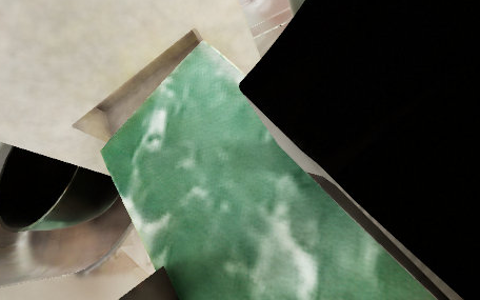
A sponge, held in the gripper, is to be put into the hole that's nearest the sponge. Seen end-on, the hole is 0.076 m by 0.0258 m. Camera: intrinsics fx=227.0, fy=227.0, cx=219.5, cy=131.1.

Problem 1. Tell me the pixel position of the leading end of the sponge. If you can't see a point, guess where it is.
[163, 104]

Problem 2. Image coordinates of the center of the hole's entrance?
[148, 93]

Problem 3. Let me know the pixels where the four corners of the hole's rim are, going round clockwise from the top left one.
[70, 126], [195, 26], [218, 63], [112, 145]

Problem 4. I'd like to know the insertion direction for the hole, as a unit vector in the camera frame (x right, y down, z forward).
[-0.44, -0.70, 0.56]

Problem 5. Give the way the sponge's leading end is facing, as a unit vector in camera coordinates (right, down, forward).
[-0.58, -0.67, 0.46]

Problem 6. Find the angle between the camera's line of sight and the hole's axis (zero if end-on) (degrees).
40

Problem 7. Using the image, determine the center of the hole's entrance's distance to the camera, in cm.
12.4 cm

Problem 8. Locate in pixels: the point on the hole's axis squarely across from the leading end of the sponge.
[151, 100]

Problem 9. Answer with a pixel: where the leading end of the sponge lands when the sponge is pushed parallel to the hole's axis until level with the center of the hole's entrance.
[159, 97]

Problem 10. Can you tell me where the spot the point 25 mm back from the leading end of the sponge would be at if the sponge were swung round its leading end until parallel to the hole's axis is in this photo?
[179, 139]

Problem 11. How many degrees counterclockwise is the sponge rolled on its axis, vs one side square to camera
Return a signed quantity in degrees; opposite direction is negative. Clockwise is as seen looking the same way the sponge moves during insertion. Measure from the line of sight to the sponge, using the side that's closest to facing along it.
16

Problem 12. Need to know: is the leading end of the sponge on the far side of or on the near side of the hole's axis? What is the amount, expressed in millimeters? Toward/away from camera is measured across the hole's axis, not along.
5 mm to the far side

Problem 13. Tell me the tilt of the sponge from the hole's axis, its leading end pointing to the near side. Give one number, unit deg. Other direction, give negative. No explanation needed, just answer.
5

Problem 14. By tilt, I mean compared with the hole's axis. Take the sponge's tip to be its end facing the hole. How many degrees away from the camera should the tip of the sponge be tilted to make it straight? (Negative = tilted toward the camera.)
5°

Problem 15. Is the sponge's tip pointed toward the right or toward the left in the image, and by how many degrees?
Toward the left, 9°

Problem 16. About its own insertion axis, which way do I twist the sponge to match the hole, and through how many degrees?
Clockwise, through 5 degrees.

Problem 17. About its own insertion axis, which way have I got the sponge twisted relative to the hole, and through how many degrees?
Counterclockwise, through 5 degrees.
